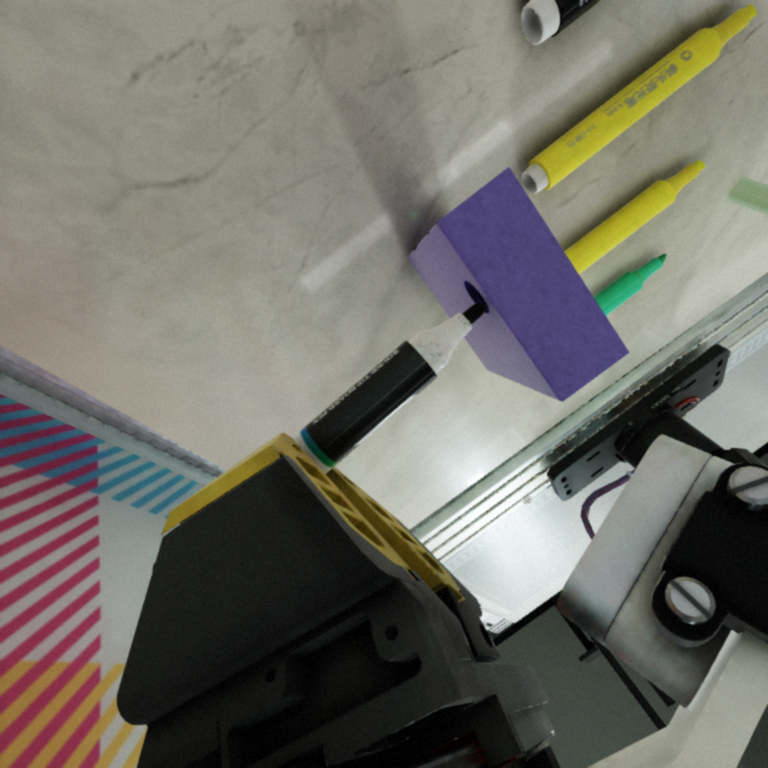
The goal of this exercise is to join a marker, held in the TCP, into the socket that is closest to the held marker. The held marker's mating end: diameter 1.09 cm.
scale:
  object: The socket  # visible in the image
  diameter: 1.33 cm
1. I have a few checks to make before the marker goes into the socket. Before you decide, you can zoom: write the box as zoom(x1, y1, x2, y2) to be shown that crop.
zoom(410, 260, 550, 400)
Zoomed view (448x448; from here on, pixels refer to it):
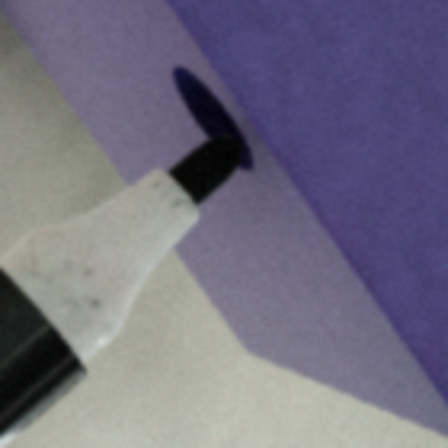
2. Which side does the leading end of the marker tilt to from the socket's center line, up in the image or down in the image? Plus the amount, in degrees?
up, 4°
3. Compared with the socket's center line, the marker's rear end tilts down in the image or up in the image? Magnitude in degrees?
down, 4°
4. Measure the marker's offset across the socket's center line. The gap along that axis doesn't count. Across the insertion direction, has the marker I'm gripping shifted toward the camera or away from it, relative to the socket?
It has shifted toward the camera.
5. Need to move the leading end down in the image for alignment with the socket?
no
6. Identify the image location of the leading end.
(238, 141)
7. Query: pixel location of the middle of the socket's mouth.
(212, 119)
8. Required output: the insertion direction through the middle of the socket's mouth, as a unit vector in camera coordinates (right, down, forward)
[0.80, -0.60, -0.05]
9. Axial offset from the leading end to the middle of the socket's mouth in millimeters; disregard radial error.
1 mm
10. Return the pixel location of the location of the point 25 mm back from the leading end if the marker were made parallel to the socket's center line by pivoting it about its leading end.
(33, 296)
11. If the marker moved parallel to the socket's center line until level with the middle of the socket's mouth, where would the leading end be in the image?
(246, 135)
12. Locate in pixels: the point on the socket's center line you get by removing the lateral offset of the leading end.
(205, 124)
